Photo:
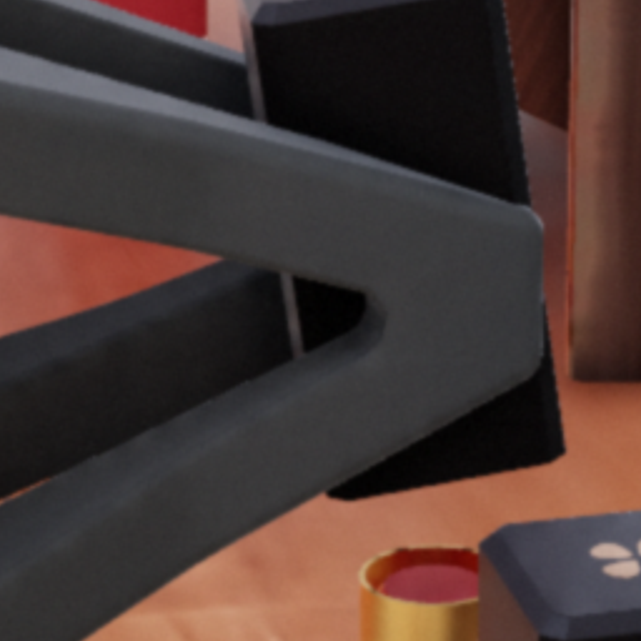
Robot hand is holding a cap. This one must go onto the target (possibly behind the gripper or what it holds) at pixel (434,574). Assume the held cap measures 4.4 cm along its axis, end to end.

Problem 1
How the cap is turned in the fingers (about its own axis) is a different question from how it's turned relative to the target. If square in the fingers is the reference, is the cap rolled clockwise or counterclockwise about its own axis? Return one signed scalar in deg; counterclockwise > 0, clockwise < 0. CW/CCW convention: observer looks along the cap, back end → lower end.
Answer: -7

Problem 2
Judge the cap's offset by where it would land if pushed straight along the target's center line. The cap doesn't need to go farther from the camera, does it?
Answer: No, it doesn't.

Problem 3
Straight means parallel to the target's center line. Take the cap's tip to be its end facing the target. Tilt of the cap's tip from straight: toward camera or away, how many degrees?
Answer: Away, 2°

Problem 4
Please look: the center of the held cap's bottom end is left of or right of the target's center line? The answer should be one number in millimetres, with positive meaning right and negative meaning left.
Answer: -0.2

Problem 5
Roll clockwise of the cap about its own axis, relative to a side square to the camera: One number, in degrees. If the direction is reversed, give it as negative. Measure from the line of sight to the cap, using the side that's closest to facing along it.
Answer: -5

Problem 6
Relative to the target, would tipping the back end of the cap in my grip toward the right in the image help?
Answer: Yes

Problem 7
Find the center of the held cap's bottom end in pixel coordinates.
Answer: (432, 436)

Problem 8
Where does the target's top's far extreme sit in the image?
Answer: (434, 544)

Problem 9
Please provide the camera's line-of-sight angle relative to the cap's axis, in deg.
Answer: 67

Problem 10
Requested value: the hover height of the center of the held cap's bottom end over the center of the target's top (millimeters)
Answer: 12.0

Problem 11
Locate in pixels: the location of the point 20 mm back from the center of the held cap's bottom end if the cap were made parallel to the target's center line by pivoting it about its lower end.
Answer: (433, 217)
